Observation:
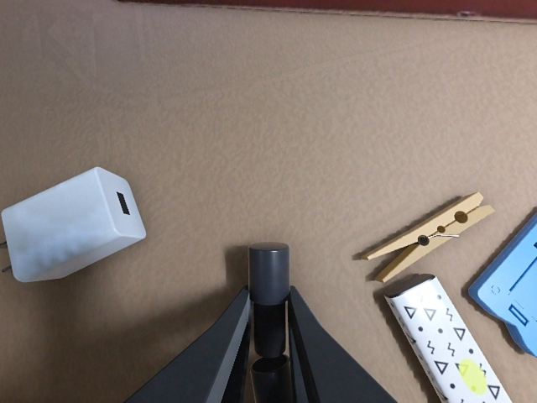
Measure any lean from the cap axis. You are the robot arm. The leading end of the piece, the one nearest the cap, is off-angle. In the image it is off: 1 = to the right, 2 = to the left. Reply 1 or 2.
2
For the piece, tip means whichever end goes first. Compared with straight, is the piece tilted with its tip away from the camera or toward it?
It's tilted with its tip away from the camera.
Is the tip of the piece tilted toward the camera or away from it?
away
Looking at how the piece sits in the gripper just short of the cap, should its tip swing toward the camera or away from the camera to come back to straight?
Its tip should swing 15° toward the camera.
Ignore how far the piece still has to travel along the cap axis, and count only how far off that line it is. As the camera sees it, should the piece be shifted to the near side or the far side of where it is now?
the far side
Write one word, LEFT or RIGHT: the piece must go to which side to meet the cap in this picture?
LEFT
